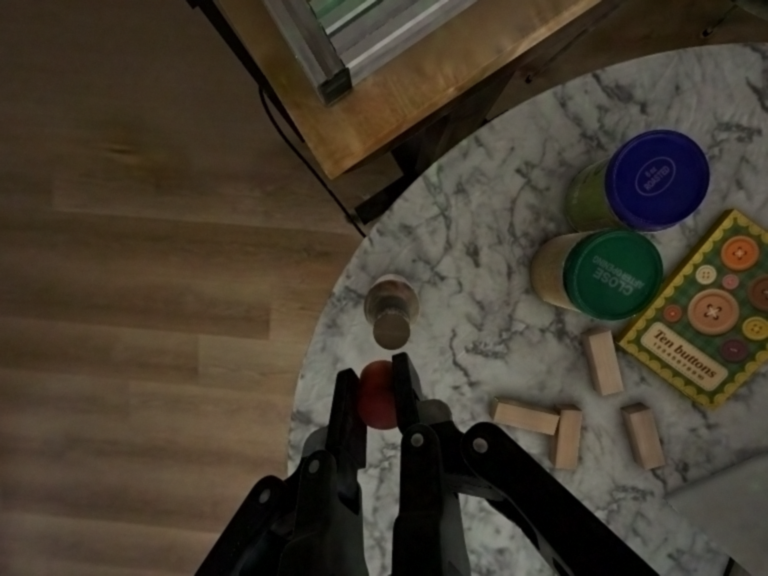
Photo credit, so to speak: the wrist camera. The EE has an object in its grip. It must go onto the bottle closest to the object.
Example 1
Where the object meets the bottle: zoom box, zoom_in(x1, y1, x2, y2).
zoom_in(280, 280, 430, 430)
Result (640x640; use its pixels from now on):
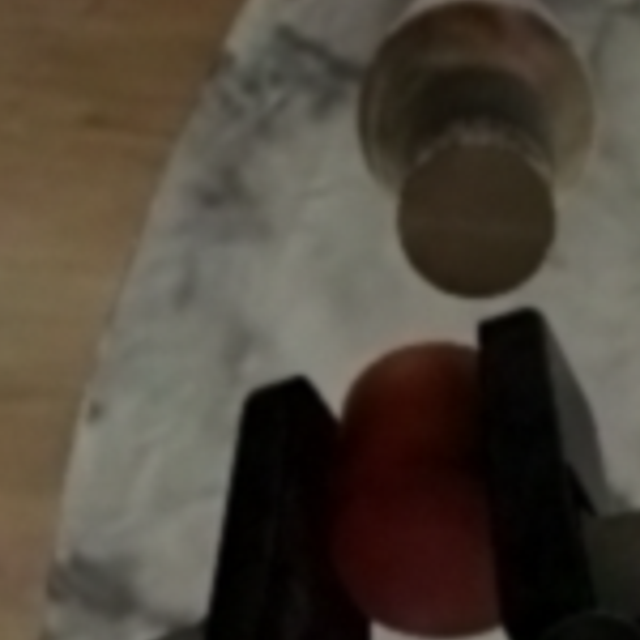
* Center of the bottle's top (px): (476, 222)
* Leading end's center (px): (443, 428)
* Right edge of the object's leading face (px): (548, 436)
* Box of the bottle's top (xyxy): [397, 143, 555, 299]
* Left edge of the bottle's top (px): (396, 218)
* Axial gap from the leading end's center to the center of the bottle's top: 17.8 mm
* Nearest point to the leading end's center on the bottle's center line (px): (476, 262)
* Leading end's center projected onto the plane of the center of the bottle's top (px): (447, 370)
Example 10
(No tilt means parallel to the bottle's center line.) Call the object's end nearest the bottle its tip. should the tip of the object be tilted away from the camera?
yes
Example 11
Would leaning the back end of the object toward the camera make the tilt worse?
No
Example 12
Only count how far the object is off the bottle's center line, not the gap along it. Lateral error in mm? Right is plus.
-3.1 mm
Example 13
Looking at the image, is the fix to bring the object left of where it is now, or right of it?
The fix is to bring it right.
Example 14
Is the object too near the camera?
No
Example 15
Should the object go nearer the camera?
Yes
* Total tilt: 16°
